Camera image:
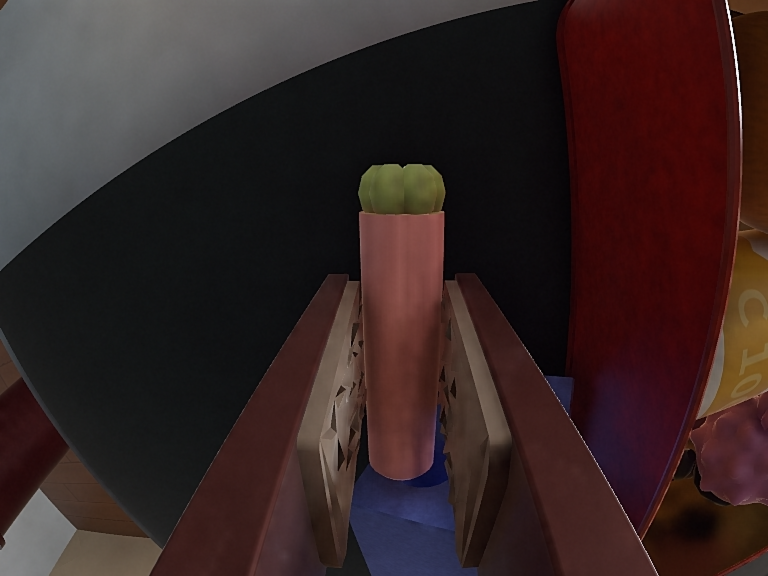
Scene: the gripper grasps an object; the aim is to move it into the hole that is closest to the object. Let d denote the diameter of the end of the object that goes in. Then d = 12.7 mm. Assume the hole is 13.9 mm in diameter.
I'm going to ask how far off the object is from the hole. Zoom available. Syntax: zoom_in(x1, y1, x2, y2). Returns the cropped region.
zoom_in(230, 256, 550, 576)
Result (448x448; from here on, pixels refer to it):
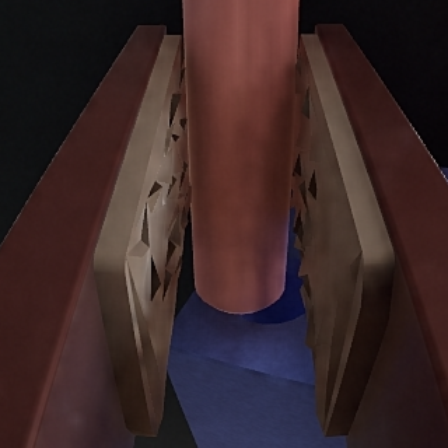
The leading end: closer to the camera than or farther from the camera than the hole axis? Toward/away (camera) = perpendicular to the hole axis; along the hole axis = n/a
Closer
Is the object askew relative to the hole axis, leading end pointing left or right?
Left
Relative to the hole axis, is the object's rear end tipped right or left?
Right
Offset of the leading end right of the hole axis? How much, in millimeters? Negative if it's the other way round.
-4.8
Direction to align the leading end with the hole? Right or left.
Right
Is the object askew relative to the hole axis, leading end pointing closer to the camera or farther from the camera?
Closer
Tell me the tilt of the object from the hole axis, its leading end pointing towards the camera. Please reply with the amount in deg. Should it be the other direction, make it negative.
6
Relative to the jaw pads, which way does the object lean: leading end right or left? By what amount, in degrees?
0°
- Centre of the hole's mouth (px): [273, 288]
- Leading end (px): [239, 290]
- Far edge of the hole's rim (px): [266, 256]
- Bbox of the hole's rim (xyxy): [225, 255, 320, 324]
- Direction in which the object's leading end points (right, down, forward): [0.01, 0.96, 0.26]
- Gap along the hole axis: 2.7 mm
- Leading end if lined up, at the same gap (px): [271, 275]
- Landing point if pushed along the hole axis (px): [242, 303]
